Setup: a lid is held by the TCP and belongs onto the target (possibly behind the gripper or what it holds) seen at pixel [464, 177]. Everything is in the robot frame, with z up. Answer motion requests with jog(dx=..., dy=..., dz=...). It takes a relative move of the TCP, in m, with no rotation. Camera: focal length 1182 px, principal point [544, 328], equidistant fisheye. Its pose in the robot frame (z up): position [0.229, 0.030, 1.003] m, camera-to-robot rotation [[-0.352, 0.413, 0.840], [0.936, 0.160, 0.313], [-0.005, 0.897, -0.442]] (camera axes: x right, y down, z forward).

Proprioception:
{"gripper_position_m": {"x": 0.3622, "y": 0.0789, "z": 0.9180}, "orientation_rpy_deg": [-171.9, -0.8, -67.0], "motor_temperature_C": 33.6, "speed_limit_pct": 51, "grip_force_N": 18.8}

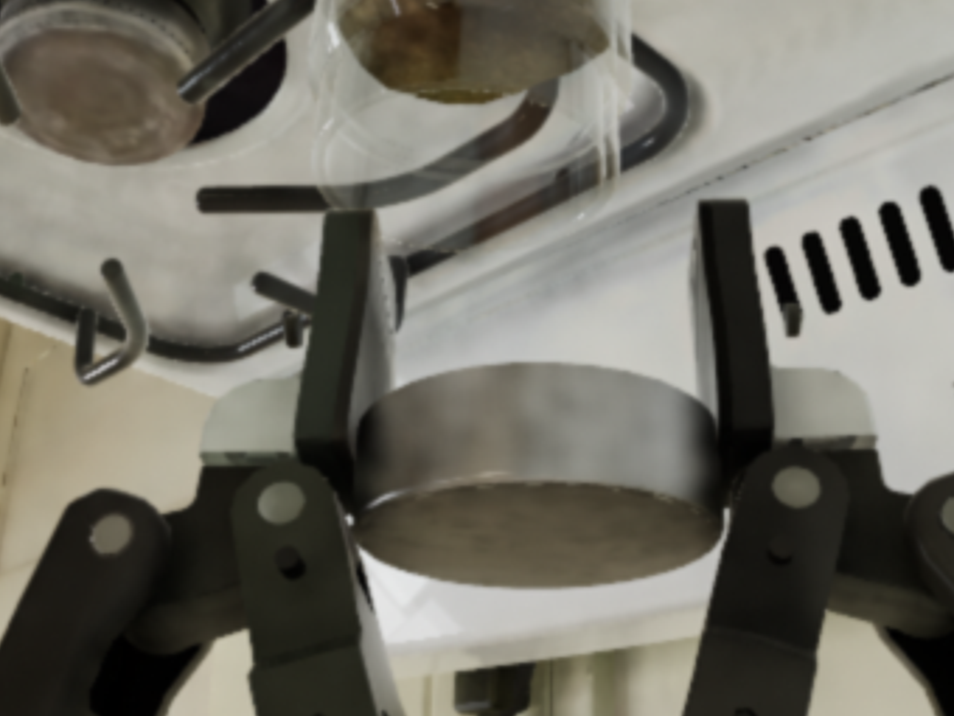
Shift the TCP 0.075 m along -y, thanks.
jog(dx=0.0000, dy=-0.0750, dz=0.0000)
